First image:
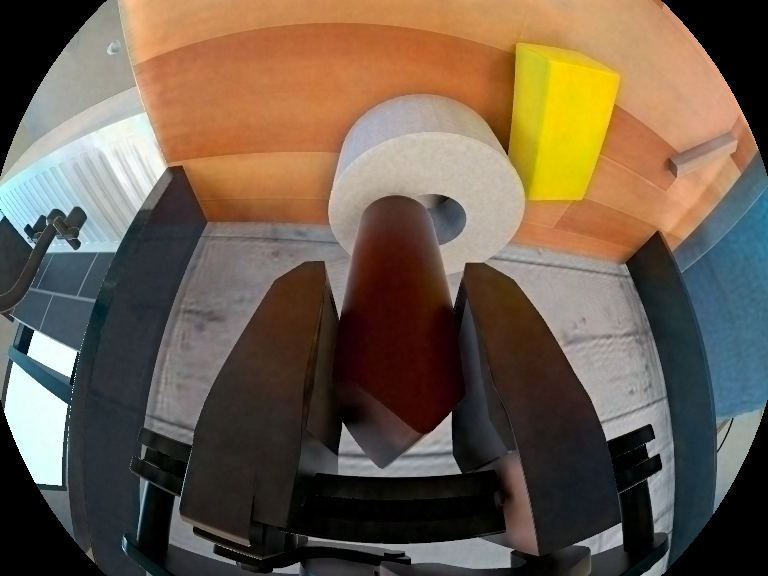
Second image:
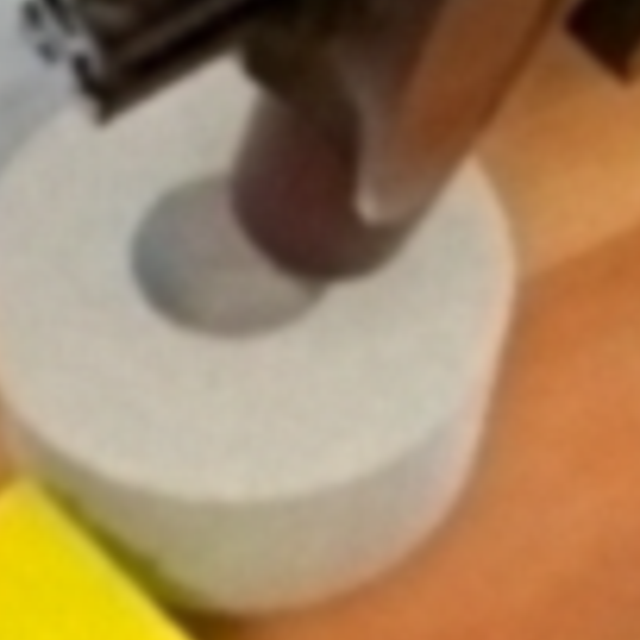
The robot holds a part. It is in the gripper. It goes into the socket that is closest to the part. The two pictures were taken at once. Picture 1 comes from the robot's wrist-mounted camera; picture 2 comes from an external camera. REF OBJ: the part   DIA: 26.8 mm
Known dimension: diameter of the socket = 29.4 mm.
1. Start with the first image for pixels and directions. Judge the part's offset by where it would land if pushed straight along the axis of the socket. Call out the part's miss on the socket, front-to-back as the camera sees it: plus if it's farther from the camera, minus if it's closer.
-5.1 mm
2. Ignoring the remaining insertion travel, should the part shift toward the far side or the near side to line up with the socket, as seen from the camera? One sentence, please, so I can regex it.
It should shift toward the far side.
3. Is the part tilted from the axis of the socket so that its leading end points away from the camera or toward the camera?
Away
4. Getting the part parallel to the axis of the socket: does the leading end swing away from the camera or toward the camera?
Toward
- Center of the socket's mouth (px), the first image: (429, 223)
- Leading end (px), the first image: (395, 228)
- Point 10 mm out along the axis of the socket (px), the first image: (431, 242)
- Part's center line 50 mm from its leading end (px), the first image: (397, 342)
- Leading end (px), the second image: (323, 194)
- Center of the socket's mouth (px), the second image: (233, 251)
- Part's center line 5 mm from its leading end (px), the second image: (331, 178)
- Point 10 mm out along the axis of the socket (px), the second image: (231, 207)
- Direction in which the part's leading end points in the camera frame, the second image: [-0.09, 0.37, 0.93]
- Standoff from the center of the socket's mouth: 6.5 mm
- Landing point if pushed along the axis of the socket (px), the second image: (321, 222)
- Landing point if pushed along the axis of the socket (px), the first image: (395, 216)
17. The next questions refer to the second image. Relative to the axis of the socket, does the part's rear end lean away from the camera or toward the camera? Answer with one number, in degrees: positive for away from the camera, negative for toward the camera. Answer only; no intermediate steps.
-13
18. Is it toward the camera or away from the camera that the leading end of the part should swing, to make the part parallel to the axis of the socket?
Toward
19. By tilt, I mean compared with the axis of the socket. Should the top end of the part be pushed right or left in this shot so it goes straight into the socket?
Left.
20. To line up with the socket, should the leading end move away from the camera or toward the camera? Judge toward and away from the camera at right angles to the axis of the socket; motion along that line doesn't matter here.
Toward
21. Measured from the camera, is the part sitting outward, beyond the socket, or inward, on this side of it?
Outward
